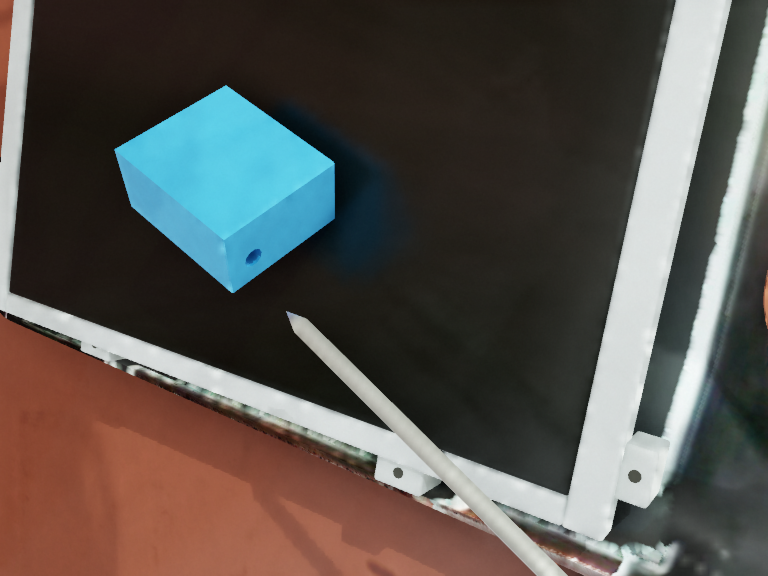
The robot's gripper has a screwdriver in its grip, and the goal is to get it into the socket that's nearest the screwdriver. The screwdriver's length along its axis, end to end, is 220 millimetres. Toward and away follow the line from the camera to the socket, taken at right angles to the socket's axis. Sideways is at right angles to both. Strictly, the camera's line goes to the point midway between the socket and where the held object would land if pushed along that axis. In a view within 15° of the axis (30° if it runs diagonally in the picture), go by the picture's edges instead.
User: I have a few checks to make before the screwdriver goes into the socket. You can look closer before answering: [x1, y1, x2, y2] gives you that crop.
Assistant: [170, 210, 380, 420]
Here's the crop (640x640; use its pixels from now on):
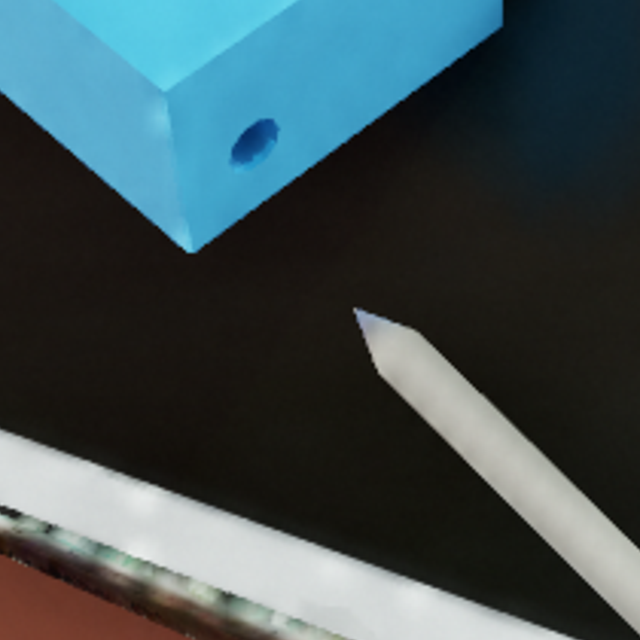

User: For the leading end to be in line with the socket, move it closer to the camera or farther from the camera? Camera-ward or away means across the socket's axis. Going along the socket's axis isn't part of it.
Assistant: farther

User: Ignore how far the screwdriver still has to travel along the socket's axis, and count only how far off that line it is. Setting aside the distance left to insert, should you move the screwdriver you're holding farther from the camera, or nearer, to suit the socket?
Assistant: Farther

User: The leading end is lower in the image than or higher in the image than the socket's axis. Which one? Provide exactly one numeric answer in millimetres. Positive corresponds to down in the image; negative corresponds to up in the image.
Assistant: 5

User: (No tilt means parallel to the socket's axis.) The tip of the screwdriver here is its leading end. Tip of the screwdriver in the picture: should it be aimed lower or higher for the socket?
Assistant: lower

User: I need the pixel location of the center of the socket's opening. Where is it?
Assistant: (254, 145)

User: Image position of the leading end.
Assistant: (353, 307)

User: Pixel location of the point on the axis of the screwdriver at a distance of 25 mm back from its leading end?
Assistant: (552, 505)

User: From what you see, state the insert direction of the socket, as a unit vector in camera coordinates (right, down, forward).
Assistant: [-0.73, -0.56, 0.39]

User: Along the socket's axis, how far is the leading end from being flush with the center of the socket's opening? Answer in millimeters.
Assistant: 20 mm

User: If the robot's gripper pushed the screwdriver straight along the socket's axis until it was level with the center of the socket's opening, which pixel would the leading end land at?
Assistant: (193, 173)
